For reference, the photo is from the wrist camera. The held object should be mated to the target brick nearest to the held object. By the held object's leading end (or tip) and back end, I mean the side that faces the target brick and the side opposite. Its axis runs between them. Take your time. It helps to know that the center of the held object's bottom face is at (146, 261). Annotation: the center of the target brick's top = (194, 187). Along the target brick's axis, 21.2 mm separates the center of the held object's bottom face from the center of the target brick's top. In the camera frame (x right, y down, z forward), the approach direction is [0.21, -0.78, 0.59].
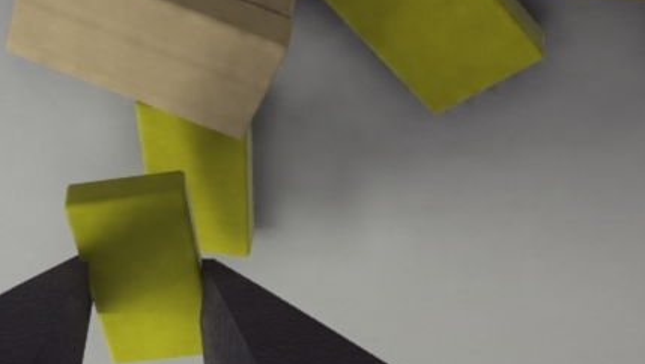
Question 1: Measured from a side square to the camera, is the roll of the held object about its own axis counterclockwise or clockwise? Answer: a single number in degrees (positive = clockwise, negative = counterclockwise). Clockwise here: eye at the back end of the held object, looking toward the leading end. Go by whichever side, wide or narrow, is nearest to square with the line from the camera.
-12
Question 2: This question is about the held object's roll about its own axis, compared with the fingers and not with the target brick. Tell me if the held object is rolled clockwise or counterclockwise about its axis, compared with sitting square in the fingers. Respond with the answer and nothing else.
Counterclockwise
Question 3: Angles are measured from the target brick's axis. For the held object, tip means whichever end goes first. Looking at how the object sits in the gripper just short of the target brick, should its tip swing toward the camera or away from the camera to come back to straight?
Its tip should swing 10° toward the camera.
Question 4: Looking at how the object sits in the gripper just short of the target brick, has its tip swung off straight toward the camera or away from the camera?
Its tip has swung 10° away from the camera.
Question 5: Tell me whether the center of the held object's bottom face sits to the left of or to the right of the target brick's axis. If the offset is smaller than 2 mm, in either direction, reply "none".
Left
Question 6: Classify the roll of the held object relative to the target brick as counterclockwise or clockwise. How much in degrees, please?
Counterclockwise, 7°
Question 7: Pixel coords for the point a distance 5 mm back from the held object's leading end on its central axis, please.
(145, 279)
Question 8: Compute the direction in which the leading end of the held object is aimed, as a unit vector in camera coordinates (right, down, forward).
[-0.01, -0.71, 0.71]
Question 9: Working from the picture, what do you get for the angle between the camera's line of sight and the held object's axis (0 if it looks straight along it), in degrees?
43°
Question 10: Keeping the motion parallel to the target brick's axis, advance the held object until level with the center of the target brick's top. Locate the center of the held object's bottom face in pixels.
(170, 182)
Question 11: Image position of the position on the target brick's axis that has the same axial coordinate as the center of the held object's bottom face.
(171, 266)
